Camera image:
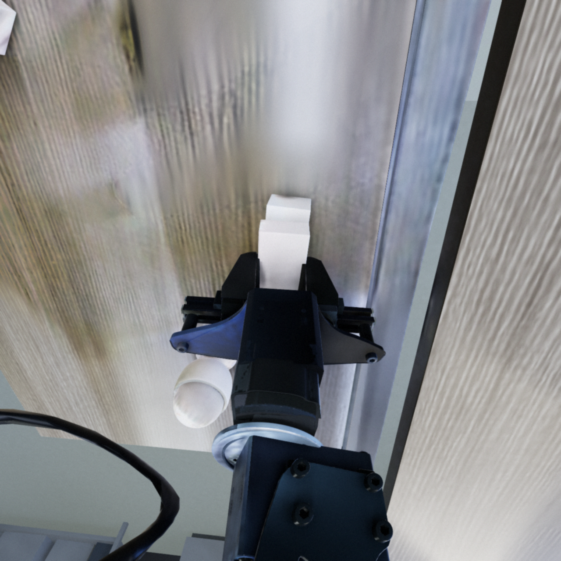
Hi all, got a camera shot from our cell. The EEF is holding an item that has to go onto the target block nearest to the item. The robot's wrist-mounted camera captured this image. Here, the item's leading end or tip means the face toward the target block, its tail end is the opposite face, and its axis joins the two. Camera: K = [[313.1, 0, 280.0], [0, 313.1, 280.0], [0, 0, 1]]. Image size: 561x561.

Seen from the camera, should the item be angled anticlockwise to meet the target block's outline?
No
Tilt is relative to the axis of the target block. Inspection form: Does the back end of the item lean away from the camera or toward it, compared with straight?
The back end leans 8° away from the camera.
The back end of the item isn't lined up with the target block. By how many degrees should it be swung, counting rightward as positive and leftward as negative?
-5°
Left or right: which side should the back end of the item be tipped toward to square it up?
Left
